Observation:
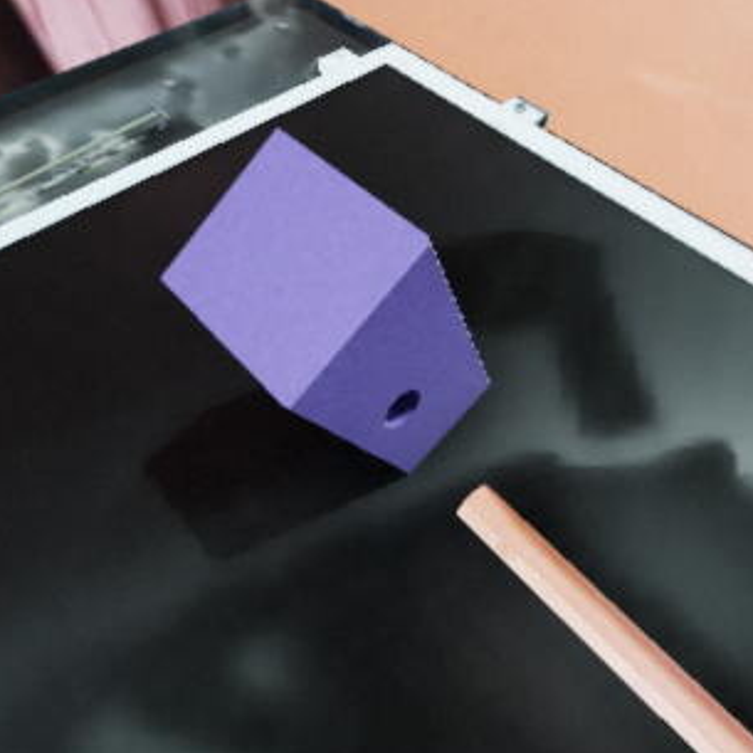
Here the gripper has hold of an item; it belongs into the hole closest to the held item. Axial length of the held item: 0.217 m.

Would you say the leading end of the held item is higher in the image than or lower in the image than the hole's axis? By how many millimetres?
lower, 2.9 mm
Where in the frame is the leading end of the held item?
(471, 499)
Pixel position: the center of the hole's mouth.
(402, 409)
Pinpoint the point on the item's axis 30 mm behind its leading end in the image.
(639, 663)
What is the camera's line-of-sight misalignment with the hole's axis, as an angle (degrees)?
64 deg
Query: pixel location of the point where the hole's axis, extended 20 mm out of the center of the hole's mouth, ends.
(491, 490)
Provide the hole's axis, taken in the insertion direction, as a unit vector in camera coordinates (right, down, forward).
[-0.67, -0.67, 0.32]
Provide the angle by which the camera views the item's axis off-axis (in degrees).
77 deg
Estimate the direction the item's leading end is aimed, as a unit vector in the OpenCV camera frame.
[-0.66, -0.68, 0.34]
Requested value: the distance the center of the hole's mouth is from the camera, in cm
7.8 cm
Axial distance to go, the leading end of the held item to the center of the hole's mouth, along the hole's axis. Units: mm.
19.3 mm
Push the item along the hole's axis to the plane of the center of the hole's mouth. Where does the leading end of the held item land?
(384, 417)
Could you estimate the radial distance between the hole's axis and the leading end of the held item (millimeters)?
4.1 mm
